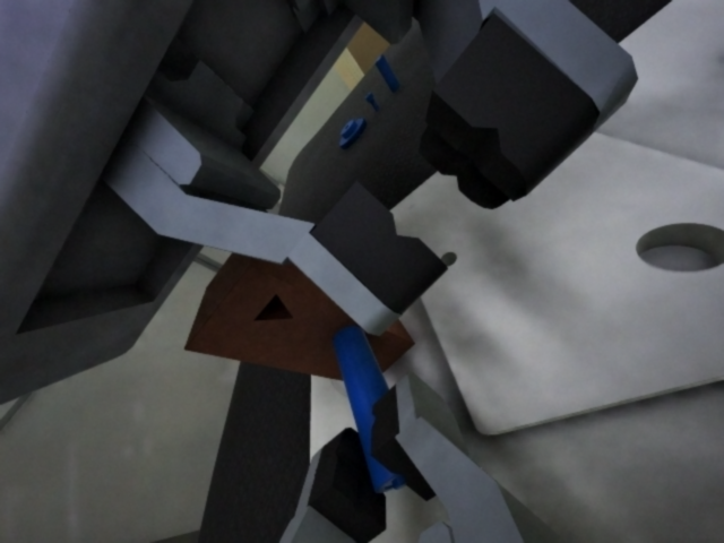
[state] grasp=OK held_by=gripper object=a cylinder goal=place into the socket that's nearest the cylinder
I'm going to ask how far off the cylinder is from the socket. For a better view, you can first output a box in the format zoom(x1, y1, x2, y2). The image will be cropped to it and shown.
zoom(270, 280, 400, 410)
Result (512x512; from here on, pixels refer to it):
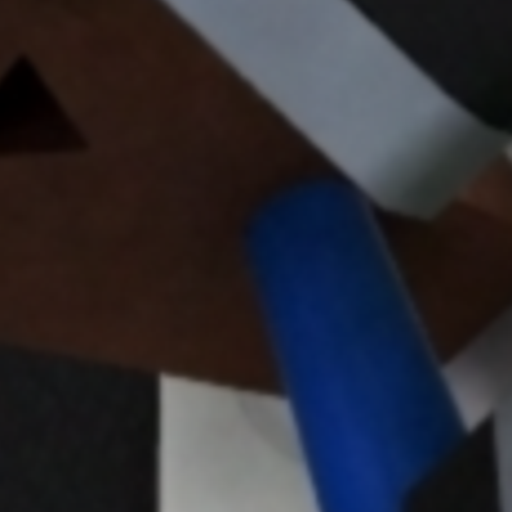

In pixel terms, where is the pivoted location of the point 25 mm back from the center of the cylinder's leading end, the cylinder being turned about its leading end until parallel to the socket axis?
(387, 435)

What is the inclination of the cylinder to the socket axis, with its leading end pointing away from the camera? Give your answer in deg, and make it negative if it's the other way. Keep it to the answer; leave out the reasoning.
1

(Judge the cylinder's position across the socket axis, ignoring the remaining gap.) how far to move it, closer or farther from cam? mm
farther, 4 mm

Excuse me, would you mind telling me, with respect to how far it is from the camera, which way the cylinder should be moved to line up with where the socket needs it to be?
Farther from the camera

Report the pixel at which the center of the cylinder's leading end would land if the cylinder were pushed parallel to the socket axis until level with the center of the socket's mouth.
(302, 211)

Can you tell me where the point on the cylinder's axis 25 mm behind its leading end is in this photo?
(383, 436)

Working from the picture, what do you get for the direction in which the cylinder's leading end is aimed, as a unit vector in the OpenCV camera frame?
[-0.33, -0.53, 0.78]

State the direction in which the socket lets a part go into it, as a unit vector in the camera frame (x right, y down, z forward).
[-0.34, -0.53, 0.77]

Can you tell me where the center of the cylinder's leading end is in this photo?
(306, 223)
